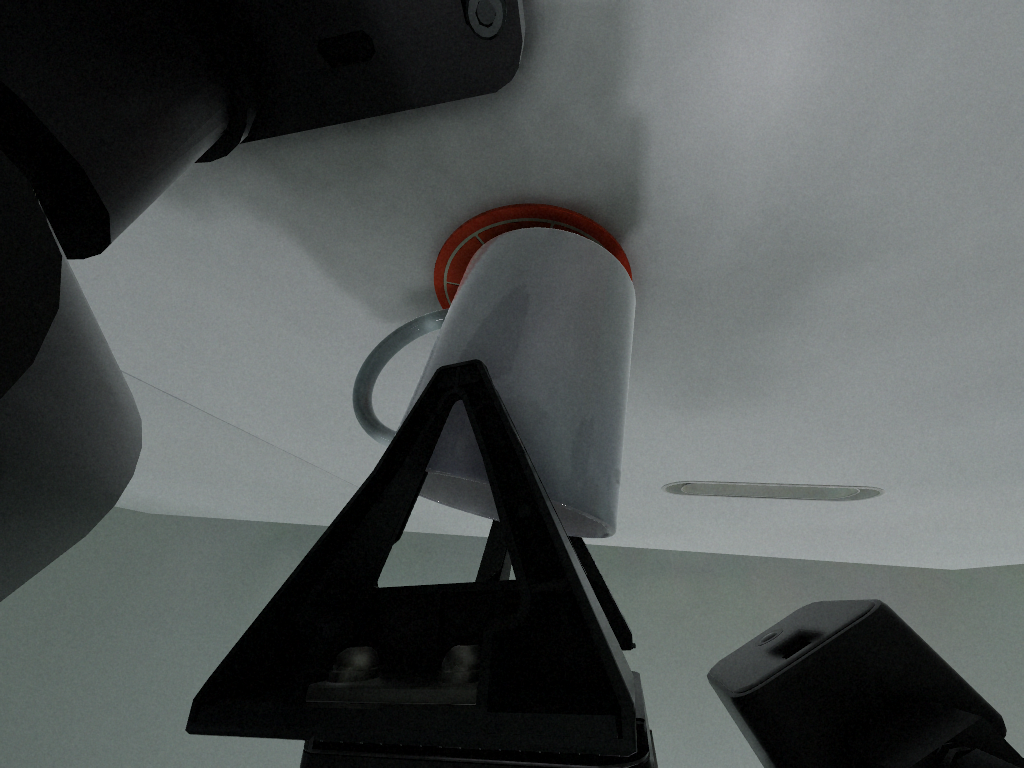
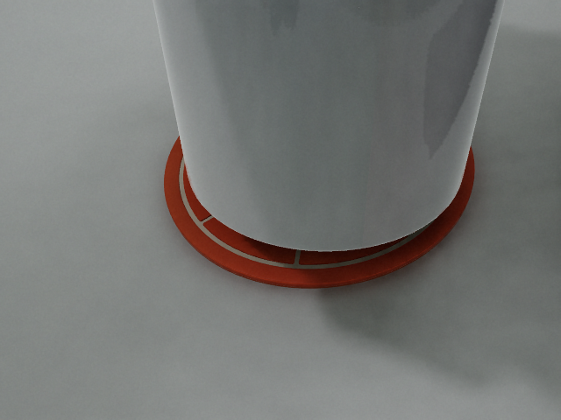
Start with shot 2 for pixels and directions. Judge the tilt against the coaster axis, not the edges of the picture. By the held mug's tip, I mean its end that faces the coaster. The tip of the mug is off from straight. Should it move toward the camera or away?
away
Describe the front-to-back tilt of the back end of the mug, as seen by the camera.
Leaning away from the camera
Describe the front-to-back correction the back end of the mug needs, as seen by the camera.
Leaning toward the camera
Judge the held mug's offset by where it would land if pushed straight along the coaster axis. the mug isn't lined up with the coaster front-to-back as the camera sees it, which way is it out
forward, toward the camera
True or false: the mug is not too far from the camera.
True
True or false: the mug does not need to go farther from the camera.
False
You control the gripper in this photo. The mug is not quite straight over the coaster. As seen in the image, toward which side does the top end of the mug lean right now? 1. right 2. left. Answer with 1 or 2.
1
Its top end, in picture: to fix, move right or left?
left
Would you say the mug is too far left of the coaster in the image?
No
